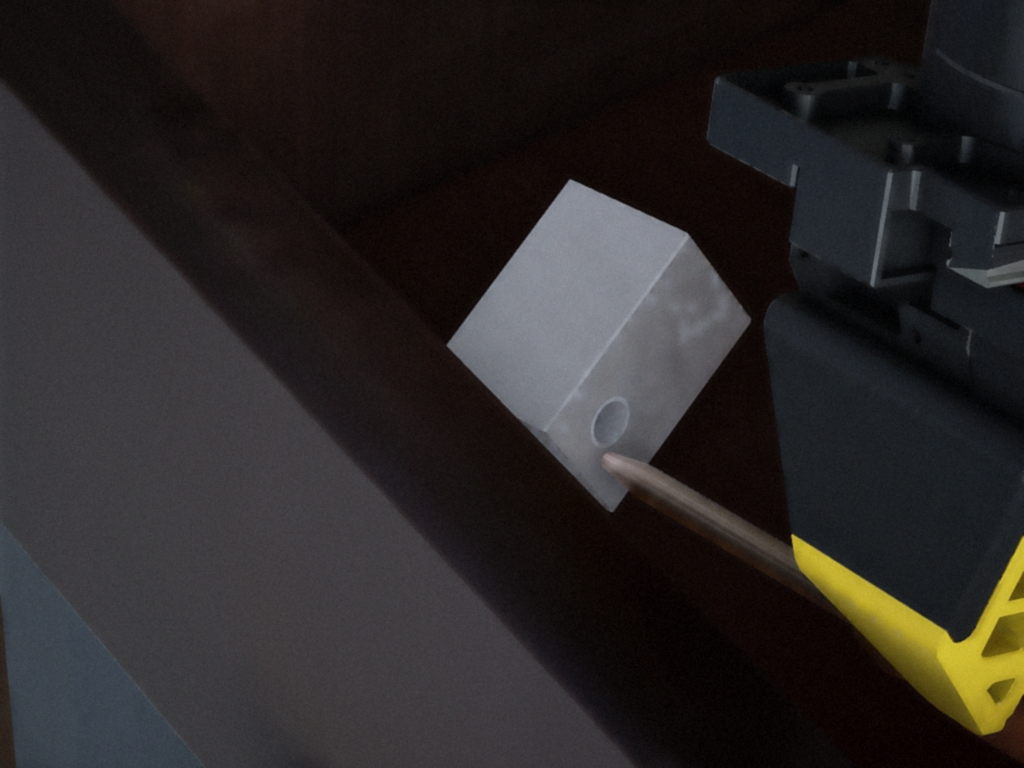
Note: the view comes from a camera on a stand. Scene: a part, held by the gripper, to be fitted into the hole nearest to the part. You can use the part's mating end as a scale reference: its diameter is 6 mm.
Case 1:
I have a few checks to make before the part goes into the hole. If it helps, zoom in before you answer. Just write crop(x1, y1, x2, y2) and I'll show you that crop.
crop(560, 340, 790, 570)
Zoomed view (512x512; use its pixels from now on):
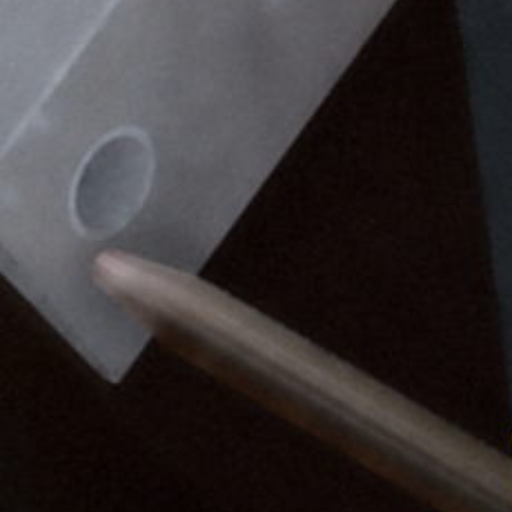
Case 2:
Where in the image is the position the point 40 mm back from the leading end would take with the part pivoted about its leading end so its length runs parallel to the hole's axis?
(483, 461)
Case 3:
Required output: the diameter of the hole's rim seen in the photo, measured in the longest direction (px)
103 px
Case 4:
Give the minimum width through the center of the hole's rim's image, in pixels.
62 px
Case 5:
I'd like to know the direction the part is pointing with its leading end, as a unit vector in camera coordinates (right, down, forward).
[-0.59, -0.34, 0.73]
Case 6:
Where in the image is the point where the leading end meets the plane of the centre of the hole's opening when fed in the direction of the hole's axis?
(91, 259)
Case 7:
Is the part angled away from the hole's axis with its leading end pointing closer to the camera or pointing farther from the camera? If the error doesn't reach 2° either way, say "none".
farther
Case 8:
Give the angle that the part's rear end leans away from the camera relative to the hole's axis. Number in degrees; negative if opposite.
-8
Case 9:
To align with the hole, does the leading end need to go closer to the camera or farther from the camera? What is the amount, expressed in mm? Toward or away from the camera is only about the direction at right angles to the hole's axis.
closer, 2.1 mm
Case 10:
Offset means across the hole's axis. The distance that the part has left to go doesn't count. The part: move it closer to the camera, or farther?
Closer
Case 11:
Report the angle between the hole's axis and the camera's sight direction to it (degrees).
53°
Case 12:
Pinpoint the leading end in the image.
(107, 267)
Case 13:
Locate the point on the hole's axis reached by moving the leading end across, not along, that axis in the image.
(127, 191)
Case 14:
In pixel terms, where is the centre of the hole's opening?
(111, 183)
